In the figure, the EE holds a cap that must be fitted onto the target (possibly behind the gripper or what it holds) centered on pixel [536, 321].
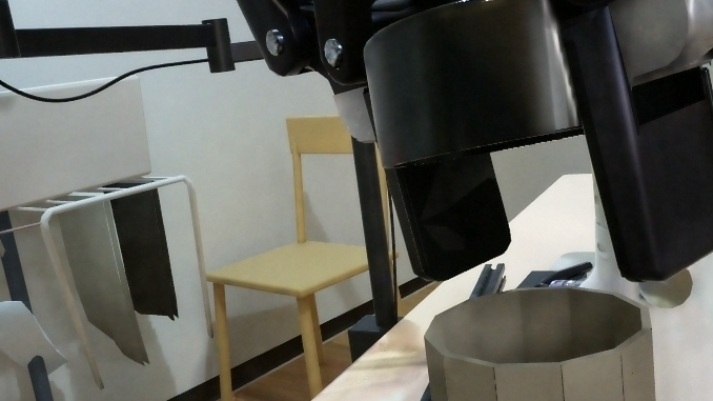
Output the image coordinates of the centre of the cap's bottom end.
(515, 150)
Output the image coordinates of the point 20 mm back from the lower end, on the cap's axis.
(498, 26)
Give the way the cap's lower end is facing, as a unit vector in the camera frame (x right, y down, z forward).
[0.15, 0.99, 0.08]
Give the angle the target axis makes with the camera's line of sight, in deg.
70°
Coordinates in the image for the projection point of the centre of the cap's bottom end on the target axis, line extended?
(521, 148)
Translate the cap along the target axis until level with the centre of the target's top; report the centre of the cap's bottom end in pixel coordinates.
(531, 325)
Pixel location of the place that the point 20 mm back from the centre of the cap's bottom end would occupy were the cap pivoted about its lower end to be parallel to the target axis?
(504, 24)
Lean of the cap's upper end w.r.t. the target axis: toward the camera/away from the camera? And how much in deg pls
Away, 9°
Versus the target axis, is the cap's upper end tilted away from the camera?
Yes
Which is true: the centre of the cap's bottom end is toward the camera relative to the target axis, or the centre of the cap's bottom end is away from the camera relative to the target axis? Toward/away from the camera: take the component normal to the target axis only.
Toward
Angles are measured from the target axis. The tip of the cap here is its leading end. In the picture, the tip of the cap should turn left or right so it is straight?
left
